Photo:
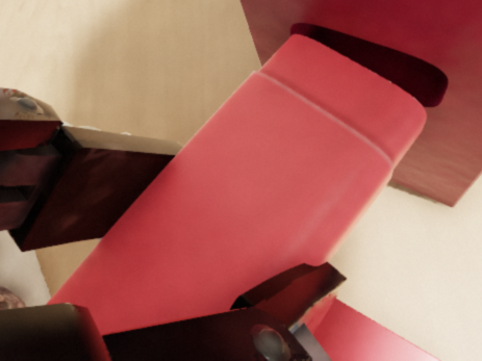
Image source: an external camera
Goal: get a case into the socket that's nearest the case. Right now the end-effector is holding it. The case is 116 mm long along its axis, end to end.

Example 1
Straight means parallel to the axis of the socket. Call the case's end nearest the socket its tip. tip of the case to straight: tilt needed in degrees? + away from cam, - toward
+3°

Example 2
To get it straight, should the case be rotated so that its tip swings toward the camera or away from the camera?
Away from the camera

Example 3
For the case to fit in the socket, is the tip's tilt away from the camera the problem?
No

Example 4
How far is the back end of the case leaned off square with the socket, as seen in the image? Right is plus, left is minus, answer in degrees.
-11°

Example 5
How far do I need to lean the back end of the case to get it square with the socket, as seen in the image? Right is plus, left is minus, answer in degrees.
11°
